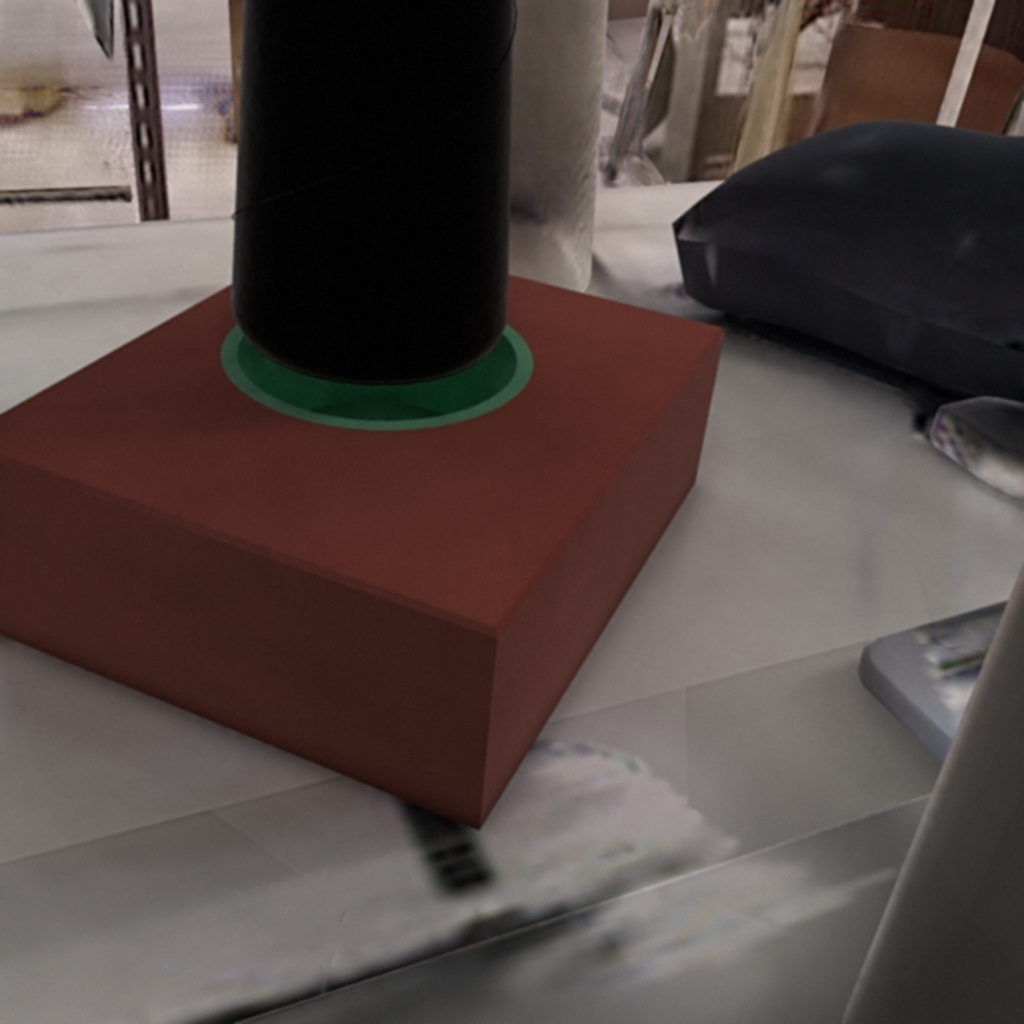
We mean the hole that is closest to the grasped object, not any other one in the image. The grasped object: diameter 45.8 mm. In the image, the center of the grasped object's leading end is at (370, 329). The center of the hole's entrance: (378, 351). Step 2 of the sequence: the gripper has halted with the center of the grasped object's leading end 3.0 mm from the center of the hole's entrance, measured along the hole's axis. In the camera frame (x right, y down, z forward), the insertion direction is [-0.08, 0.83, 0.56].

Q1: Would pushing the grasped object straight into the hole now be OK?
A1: No. Shift the grasped object 1 mm right and 2 mm towards the camera. Then push it straight in.
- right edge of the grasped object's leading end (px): (497, 335)
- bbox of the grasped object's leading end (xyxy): [240, 278, 497, 389]
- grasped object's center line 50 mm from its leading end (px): (380, 17)
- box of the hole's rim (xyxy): [237, 294, 517, 421]
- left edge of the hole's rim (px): (235, 347)
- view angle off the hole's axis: 63.5 deg
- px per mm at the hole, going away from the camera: 2.6
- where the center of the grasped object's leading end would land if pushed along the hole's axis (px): (370, 345)
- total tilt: 1.0 deg
